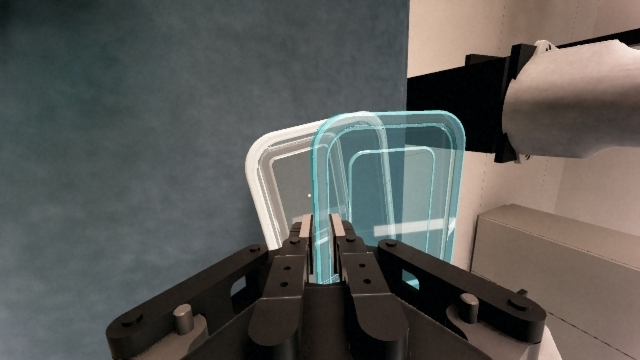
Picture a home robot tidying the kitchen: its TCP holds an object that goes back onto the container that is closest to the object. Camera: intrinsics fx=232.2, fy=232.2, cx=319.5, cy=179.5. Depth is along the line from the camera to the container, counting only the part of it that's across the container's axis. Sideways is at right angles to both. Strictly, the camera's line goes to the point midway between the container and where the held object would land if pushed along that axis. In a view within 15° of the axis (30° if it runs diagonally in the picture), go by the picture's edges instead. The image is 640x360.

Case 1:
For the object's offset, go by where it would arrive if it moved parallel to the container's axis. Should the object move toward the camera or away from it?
toward
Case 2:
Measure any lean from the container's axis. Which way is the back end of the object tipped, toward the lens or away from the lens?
Toward the lens
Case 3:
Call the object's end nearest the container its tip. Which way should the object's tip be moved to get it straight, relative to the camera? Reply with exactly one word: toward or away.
toward
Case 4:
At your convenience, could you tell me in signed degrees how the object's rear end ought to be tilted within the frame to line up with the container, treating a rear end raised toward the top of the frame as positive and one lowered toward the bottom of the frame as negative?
+6°
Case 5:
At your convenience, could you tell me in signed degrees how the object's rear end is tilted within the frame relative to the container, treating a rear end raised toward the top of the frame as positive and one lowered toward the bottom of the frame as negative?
-6°
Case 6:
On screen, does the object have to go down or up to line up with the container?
Down
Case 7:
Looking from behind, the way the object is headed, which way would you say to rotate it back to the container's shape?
Counterclockwise.
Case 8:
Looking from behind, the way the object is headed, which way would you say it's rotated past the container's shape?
Clockwise.
